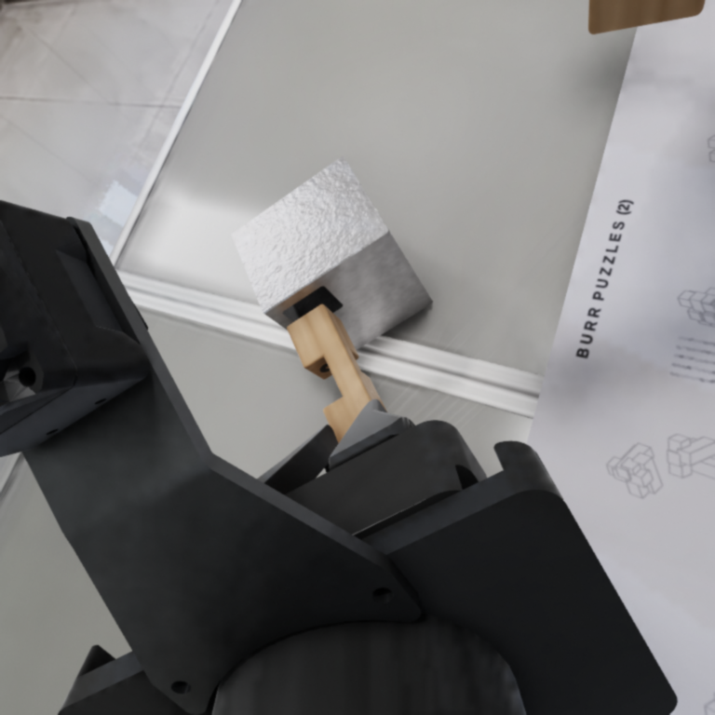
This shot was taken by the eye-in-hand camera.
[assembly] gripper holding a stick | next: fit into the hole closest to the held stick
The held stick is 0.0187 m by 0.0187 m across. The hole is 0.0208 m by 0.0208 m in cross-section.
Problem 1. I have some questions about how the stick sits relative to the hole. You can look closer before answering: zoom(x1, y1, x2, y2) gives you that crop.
zoom(230, 240, 460, 470)
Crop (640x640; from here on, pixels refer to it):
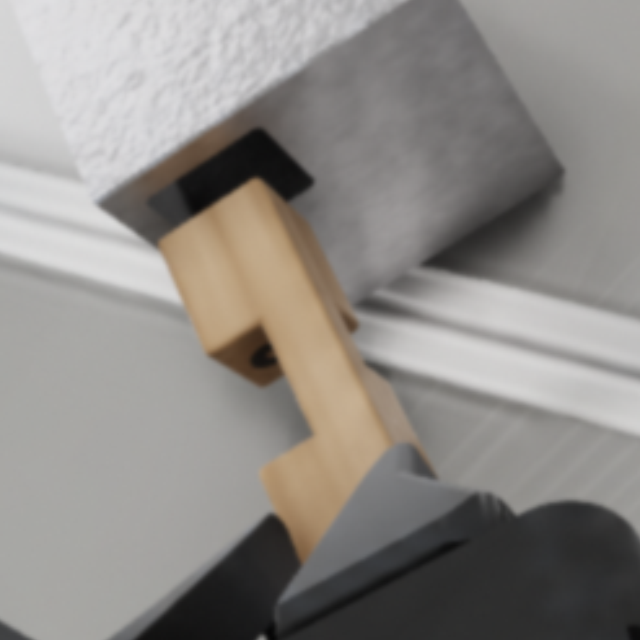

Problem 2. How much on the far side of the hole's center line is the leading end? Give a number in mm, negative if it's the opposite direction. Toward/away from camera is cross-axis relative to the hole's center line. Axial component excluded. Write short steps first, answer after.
Leading end at (233, 229), hole at (233, 192)
Gap along the axis ≈ 3.6 mm
Pushed straight in, it lands at (224, 211)
Its miss has a component of 14.7 px to the far side
Scale that way ≈ 3.67 px/mm
Offset = 14.7 / 3.67 = 4.0 mm
Answer: +4.0

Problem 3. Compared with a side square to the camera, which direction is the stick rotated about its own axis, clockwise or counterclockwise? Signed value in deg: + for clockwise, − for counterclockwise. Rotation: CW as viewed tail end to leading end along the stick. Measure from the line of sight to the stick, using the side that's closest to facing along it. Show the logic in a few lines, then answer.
Across its leading end, its midline runs from (183, 262) to (283, 196)
Square to the camera, that would run from (177, 255) to (288, 203)
So it's rolled about 15° counterclockwise
Answer: -15
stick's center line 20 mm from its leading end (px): (282, 334)
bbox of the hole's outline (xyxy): [142, 125, 317, 252]
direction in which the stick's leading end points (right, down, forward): [-0.40, -0.80, 0.45]
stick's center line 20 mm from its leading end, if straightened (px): (281, 334)
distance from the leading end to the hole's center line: 4.7 mm
